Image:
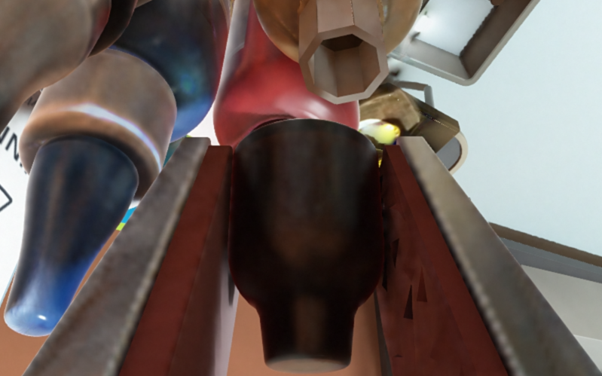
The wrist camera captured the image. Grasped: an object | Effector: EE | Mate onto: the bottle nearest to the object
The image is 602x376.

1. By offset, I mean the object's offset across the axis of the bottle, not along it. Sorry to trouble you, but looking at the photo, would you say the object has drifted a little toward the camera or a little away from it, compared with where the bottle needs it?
toward
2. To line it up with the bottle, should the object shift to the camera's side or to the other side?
the other side
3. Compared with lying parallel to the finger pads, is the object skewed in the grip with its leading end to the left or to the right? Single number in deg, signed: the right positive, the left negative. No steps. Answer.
1
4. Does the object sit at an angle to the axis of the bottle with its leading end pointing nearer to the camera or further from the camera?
nearer
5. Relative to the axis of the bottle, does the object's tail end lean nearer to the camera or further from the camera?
further
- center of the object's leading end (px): (305, 161)
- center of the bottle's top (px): (344, 67)
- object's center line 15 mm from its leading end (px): (306, 265)
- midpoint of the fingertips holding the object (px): (304, 214)
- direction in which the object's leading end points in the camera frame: [-0.01, -0.89, 0.45]
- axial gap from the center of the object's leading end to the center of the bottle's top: 22.8 mm
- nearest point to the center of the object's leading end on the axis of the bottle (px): (352, 163)
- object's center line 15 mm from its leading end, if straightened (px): (305, 249)
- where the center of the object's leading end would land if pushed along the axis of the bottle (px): (305, 64)
